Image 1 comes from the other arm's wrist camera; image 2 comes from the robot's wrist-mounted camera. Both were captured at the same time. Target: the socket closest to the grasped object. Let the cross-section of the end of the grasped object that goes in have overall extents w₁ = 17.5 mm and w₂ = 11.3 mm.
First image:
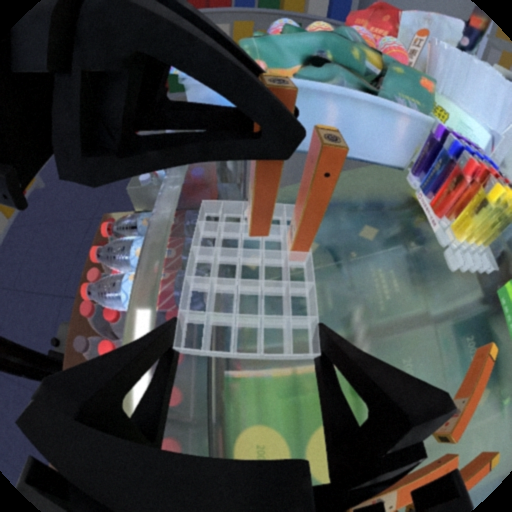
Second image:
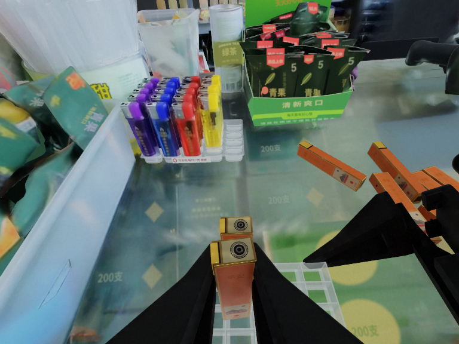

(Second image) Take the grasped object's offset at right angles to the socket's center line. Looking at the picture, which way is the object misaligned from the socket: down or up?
Up
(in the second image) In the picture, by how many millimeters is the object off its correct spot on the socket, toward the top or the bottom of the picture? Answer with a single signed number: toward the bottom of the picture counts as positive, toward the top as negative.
-2.6 mm
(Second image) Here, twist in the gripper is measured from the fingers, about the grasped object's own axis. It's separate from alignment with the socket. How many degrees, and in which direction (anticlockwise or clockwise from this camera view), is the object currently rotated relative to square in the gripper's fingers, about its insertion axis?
6.7°, anticlockwise
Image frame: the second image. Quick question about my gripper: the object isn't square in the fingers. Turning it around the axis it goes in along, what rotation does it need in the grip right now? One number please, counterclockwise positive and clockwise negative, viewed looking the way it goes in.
-6.7°
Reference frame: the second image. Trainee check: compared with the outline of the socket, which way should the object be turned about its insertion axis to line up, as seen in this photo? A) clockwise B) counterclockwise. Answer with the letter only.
A
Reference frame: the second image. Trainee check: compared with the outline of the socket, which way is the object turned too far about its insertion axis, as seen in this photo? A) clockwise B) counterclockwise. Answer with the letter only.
B
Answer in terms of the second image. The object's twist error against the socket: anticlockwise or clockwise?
The twist error is anticlockwise.
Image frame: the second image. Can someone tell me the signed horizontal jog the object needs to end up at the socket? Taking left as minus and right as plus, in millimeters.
+2.7 mm
